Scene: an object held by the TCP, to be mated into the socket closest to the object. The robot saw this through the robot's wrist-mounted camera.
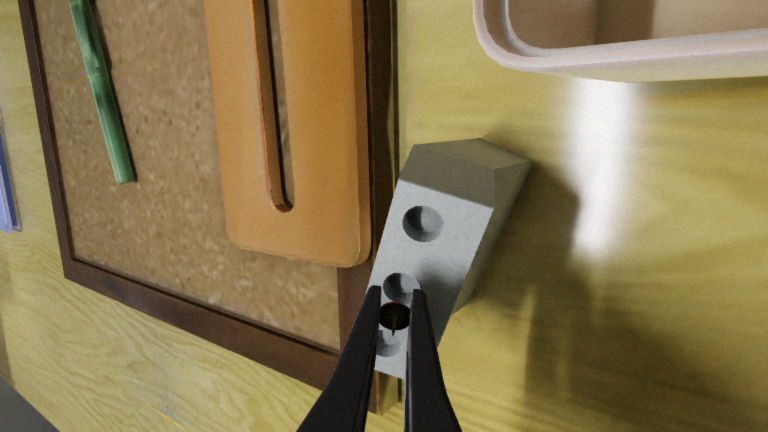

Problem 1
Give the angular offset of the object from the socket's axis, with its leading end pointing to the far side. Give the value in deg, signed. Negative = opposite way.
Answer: -1
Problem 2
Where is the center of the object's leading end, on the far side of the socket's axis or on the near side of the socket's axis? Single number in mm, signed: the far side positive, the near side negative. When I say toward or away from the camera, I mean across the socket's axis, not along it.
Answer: 0
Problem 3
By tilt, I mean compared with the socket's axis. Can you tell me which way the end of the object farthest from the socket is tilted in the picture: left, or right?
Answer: Right
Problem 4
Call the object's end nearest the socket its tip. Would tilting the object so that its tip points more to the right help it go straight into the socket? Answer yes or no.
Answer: yes
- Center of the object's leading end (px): [395, 311]
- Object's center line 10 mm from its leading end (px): [393, 334]
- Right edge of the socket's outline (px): [420, 294]
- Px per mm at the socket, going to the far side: 2.5
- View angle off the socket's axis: 37°
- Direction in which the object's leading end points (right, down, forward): [0.08, -0.49, 0.87]
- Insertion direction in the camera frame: [0.20, -0.45, 0.87]
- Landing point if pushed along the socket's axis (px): [401, 289]
